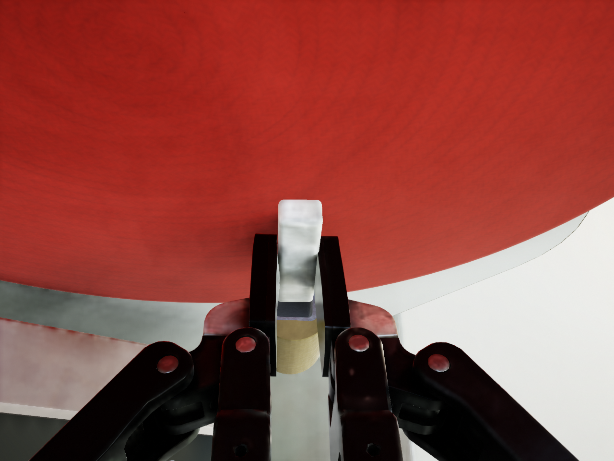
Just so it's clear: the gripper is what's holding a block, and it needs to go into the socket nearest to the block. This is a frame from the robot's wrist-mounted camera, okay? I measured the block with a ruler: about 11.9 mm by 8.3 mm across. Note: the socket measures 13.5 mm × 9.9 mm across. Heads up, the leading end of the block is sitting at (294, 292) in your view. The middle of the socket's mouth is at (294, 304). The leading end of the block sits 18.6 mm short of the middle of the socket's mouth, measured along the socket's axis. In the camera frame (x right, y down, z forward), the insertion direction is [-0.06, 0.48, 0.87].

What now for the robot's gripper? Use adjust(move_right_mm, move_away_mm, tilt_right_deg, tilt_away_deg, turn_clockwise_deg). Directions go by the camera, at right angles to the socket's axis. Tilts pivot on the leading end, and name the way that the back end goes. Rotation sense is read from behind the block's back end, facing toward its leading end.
adjust(0.2, 3.2, 1, -5, 2)
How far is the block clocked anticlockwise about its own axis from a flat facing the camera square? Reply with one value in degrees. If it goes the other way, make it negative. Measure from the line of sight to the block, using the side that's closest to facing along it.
5
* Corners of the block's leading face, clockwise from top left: (277, 281), (312, 281), (313, 303), (277, 303)
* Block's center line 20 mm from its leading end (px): (296, 262)
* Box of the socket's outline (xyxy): [275, 291, 312, 317]
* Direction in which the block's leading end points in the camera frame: [-0.05, 0.55, 0.83]
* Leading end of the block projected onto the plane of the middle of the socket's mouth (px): (292, 312)
